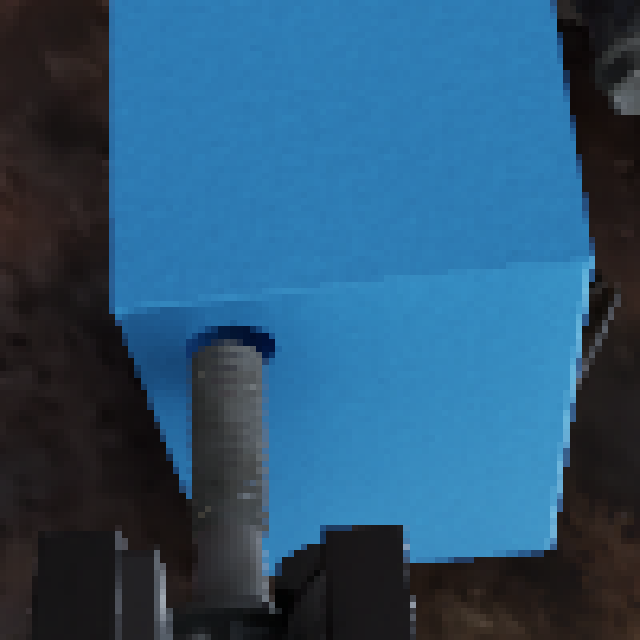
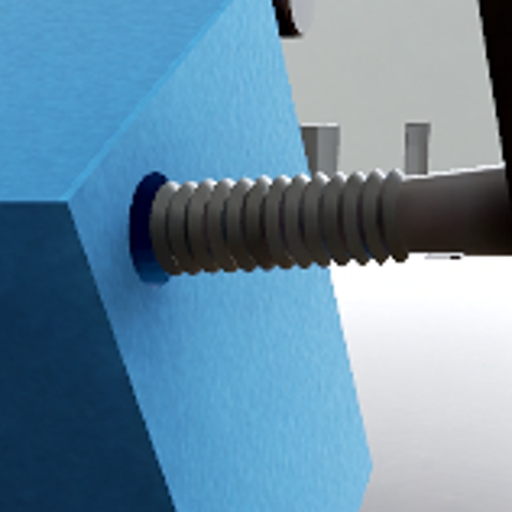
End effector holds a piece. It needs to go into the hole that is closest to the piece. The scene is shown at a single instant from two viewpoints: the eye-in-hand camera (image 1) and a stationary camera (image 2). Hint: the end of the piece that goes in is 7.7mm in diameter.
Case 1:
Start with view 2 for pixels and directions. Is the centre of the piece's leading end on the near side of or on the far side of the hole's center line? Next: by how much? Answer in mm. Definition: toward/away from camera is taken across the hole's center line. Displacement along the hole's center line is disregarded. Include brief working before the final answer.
View 2: leading end at (174, 229), hole at (156, 230)
View 1: leading end at (226, 363), hole at (230, 349)
Let g be the gap along the axis, d the offset away from view 2's camera, and s the offset downward in view 2
s ≈ -0.1 mm
In view 2 it looks 1.4 mm out along the axis: 0.9 g + 0.43 d = 1.4
In view 1 it looks -0.5 mm across the axis (right is positive): 0.89 d - 0.46 s = -0.5
Solving: g = 1.8 mm, d = -0.6 mm
Final answer: Near side, 0.6 mm

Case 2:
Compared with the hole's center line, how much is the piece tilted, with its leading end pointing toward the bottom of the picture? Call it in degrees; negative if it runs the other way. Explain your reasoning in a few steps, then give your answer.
Leading end at (174, 229)
20 mm back along its center line: (408, 215)
If it were straight, that would be at (411, 227)
The difference has a component of 11.6 px toward the top of the picture
At about 12.42 px/mm, that's 11.6 / 12.42 = 0.9 mm
Its back end leans asin(0.9 / 20) = 3° that way, so its leading end points toward the bottom of the picture
Final answer: 3

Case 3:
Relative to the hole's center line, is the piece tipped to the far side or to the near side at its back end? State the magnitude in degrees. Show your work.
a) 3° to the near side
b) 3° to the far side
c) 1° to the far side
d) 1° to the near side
Leading end at (174, 229)
20 mm back along its center line: (408, 215)
If it were straight, that would be at (411, 227)
The difference has a component of 2.9 px to the near side
At about 3.02 px/mm, that's 2.9 / 3.02 = 1.0 mm
Its back end leans asin(1.0 / 20) = 3° that way, so its leading end points to the far side
Final answer: a

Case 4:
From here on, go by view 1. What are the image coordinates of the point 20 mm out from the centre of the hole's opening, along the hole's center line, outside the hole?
(238, 525)

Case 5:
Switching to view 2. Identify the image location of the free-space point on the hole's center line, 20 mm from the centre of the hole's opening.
(391, 228)

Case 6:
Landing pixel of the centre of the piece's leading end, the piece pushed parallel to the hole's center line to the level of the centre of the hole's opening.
(152, 229)

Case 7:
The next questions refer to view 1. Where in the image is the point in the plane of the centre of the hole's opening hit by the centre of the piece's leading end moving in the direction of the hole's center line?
(226, 348)

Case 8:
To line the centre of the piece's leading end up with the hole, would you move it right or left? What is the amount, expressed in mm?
Right, 0.5 mm
